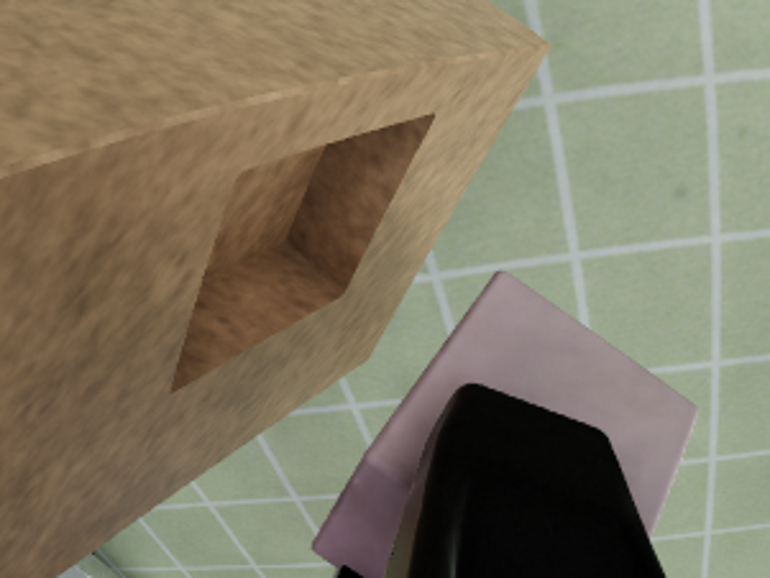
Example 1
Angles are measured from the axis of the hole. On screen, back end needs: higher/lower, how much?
Lower, 8°
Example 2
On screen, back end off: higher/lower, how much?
Higher, 8°
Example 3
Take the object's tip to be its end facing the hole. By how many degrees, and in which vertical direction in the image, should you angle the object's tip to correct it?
8° up
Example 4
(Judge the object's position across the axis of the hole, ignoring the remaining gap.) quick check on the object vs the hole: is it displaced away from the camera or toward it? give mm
away from the camera, 5.2 mm
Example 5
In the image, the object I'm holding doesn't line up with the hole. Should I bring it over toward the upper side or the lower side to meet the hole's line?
upper
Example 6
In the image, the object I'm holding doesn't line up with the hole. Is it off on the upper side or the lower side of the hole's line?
lower
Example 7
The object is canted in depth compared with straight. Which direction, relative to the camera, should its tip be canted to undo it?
Away from the camera
